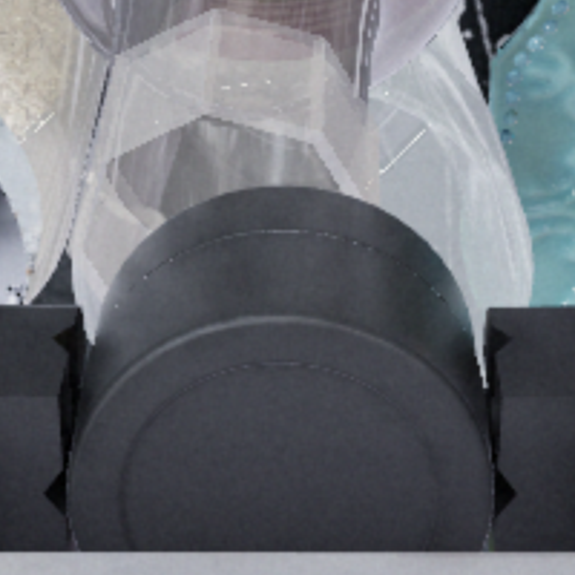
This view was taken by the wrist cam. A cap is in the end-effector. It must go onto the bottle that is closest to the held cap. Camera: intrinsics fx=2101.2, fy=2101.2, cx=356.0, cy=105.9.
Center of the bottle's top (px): (222, 239)
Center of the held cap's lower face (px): (285, 352)
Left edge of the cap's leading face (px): (95, 339)
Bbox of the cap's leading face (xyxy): [96, 183, 472, 509]
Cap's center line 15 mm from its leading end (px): (282, 446)
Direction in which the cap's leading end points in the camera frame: [-0.02, -0.40, 0.92]
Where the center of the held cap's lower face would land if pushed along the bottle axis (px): (289, 265)
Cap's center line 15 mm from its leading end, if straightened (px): (279, 457)

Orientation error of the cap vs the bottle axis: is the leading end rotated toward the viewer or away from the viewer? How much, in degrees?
Away, 4 degrees

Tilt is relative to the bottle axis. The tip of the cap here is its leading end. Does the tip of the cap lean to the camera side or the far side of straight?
It leans to the far side, by 4°.

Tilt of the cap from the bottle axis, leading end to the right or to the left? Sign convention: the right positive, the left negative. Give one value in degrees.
0

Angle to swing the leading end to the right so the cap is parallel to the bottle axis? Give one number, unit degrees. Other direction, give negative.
0

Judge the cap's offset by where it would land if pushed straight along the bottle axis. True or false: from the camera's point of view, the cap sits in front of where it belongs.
False
